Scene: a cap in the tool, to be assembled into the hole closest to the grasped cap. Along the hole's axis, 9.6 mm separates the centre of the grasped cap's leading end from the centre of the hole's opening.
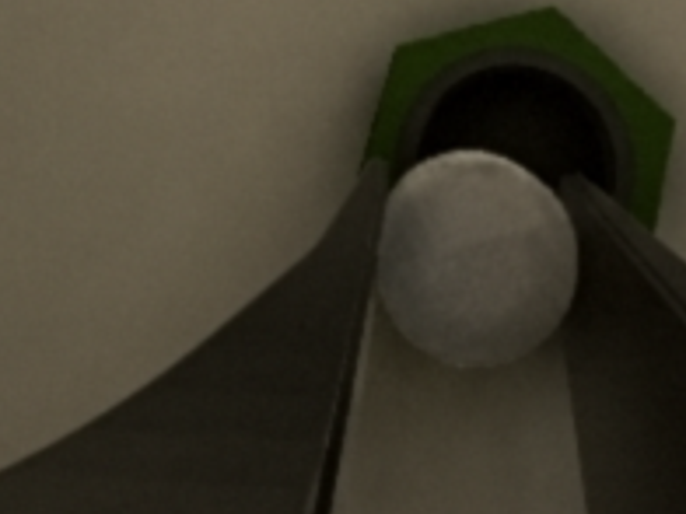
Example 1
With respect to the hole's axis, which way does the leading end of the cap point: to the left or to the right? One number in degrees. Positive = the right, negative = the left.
-3
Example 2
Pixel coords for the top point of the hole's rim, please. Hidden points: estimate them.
(513, 63)
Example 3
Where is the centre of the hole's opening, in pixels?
(515, 163)
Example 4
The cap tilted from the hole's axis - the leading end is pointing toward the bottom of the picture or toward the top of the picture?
up
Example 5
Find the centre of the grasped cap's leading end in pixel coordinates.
(468, 244)
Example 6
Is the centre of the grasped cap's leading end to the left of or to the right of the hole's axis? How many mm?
left, 9 mm
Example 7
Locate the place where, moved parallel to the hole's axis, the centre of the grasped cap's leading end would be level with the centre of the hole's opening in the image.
(465, 243)
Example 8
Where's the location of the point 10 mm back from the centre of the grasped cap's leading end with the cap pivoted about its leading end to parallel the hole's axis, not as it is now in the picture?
(472, 244)
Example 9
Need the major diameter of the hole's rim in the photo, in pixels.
207 px
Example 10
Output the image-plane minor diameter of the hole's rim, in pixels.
200 px
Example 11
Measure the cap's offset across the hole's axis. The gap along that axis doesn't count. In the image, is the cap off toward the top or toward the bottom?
Bottom
